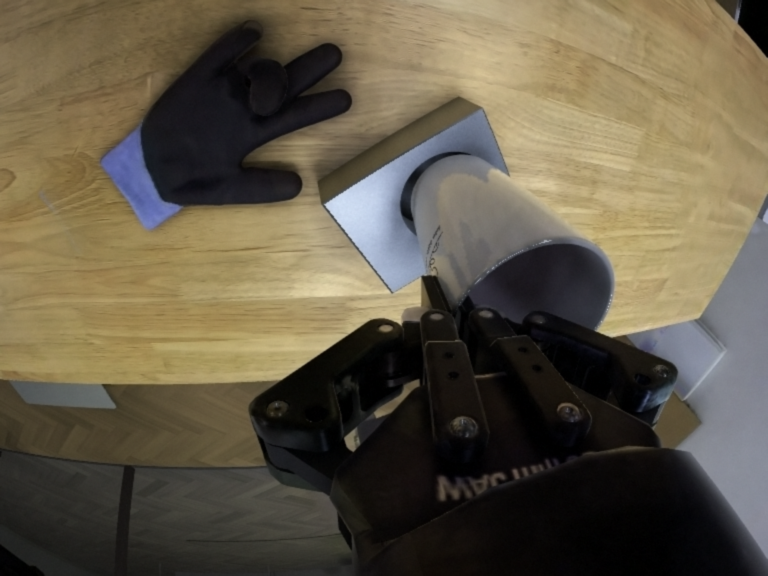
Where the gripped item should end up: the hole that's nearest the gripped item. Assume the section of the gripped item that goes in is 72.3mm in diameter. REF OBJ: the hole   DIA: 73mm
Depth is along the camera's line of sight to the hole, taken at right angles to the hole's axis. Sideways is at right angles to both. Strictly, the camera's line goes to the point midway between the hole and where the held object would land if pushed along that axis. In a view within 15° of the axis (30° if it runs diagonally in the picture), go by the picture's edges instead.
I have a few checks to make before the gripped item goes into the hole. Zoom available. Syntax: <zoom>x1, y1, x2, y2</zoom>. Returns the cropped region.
<zoom>350, 120, 620, 390</zoom>
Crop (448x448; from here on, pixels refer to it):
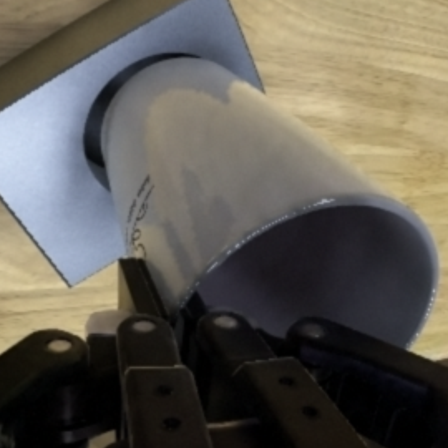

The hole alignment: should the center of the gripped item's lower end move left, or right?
Left

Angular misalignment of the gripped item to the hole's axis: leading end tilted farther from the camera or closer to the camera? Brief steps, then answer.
If it were straight, the gripped item would be seen about 35° from end-on
It's seen about 30° from end-on
Its rear end leans 35 - 30 = 5° closer to the camera, so its leading end points farther from the camera
Answer: Farther
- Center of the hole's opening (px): (164, 131)
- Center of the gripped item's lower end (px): (178, 132)
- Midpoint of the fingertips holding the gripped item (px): (146, 290)
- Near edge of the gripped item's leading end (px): (130, 76)
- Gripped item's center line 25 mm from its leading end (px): (196, 158)
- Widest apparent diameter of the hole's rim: 166 px
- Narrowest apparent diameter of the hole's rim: 138 px
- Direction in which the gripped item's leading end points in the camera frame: [-0.12, -0.60, 0.79]
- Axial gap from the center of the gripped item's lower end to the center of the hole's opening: 6.9 mm
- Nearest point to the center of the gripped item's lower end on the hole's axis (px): (170, 138)
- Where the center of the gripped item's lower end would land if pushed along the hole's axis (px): (172, 125)
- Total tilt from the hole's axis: 6 deg
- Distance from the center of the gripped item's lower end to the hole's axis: 4.6 mm
